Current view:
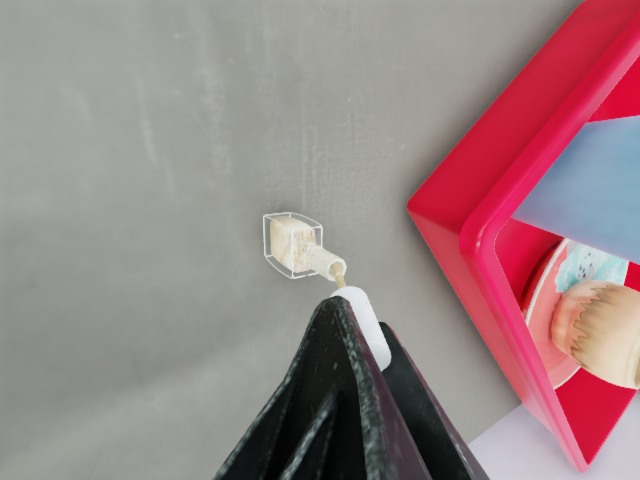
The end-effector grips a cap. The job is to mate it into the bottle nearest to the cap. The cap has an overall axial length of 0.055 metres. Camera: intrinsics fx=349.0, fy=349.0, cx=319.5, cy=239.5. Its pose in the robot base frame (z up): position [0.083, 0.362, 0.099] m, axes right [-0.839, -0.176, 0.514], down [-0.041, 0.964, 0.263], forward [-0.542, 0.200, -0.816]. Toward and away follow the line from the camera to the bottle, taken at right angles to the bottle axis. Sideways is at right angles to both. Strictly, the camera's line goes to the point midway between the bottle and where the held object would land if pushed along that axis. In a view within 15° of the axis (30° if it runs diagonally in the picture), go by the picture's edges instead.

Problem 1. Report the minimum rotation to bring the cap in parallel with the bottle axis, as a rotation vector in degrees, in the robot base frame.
[14, -20, 0]

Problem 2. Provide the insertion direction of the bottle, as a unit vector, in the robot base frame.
[0.00, 0.00, -1.00]

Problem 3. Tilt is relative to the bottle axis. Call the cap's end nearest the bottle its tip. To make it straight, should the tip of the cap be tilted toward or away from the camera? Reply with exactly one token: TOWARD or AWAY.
TOWARD

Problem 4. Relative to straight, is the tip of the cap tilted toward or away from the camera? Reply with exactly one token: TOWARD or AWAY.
AWAY

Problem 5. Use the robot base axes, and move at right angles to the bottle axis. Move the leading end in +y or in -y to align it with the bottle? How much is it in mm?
+y, 3.9 mm

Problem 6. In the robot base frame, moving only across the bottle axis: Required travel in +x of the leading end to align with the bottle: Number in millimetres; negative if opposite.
-4.4

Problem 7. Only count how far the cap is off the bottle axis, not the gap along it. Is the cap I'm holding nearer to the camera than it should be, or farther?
It's nearer than it should be.

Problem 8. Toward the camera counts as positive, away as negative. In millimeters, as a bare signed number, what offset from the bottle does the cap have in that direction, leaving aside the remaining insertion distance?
5.6

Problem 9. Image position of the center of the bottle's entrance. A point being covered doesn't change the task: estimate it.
(336, 269)

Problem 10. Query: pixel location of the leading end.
(334, 264)

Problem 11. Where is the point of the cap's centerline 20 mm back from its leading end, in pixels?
(343, 291)

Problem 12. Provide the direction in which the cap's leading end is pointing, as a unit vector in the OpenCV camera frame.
[-0.13, -0.46, 0.88]

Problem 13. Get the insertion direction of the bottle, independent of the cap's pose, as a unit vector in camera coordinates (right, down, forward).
[-0.51, -0.26, 0.82]

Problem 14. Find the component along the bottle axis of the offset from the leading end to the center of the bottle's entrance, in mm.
4.1 mm

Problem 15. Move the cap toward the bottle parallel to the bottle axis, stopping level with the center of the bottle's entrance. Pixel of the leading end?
(329, 261)

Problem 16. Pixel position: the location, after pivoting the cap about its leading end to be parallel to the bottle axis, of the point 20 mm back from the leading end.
(363, 281)
